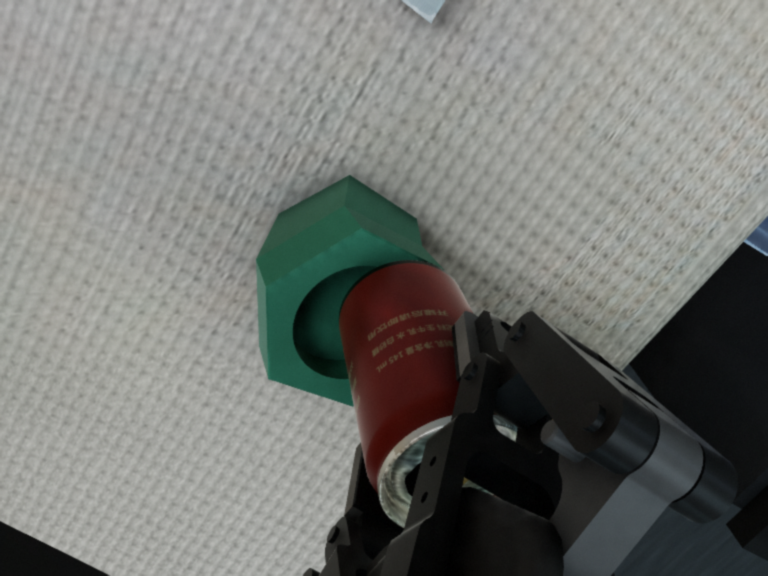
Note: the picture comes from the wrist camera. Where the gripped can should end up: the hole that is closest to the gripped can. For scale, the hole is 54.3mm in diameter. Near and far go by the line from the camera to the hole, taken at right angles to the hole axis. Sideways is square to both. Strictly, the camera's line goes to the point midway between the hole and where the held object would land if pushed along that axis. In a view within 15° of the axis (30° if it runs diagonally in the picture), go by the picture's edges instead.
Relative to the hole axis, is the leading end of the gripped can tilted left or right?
right
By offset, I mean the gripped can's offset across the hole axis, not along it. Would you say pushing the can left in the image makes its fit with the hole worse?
No
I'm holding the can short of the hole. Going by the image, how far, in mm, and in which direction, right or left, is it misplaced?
17.6 mm, right
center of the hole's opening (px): (357, 324)
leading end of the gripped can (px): (401, 315)
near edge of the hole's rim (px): (326, 277)
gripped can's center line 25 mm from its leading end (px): (414, 351)
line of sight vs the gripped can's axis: 36°
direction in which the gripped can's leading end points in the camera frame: [-0.17, -0.52, 0.84]
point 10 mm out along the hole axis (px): (364, 337)
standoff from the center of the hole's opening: 6.1 mm
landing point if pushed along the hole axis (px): (396, 307)
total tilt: 9°
